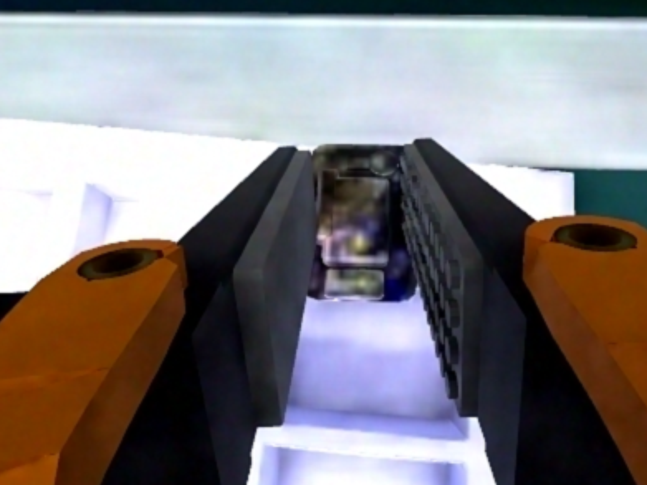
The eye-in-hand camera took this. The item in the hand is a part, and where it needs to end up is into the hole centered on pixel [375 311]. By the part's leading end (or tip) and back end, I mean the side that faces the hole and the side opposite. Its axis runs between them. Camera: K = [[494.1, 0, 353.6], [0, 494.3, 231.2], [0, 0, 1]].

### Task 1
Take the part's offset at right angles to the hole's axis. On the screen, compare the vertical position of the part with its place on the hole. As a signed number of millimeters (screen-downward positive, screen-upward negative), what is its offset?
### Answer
-22 mm
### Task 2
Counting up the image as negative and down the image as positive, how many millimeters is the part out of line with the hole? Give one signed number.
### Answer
-22 mm
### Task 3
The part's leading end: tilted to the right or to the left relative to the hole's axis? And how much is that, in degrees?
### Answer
0 deg
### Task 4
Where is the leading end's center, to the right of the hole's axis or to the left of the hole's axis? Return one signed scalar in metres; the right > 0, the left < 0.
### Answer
-0.003
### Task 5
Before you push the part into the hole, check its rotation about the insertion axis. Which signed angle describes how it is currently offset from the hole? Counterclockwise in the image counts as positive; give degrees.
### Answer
+3°
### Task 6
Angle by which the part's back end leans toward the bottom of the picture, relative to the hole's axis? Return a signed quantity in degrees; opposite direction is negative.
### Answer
-9
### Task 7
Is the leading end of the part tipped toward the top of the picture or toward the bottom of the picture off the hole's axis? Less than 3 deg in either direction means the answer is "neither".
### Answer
down
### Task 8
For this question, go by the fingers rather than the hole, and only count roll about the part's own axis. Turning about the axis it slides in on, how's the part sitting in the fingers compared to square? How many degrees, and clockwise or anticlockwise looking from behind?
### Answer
5 degrees clockwise
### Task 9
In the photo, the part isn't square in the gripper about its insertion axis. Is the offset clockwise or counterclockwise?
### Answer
Clockwise
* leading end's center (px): [361, 220]
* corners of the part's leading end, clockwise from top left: [311, 145], [415, 147], [416, 303], [301, 300]
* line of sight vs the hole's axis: 2 deg
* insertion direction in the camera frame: [0.02, 0.18, 0.98]
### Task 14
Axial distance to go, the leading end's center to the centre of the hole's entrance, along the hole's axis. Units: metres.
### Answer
Hard to tell when looking along the axis: probably 0.003 to 0.016 m. A look from the side would settle it.
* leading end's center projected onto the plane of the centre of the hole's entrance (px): [361, 224]
